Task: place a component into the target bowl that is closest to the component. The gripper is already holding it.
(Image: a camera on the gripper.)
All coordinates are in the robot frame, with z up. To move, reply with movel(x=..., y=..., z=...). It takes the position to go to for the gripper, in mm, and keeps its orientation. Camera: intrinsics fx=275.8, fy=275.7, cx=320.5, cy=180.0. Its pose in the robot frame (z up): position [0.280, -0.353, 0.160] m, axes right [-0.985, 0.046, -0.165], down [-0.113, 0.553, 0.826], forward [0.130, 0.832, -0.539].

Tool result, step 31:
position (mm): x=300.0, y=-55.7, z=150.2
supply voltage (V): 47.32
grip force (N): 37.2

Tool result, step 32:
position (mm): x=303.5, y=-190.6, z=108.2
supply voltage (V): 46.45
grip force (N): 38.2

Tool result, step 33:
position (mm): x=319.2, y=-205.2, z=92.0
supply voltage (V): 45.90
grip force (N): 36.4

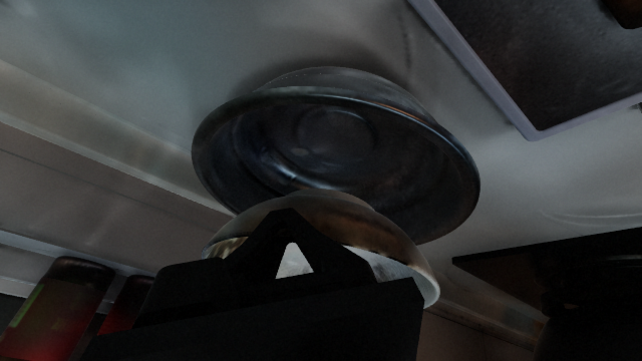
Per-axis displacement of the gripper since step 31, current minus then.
x=19.2, y=-149.5, z=-58.2
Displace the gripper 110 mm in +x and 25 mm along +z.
movel(x=429.2, y=-205.2, z=117.0)
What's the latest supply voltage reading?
45.90 V
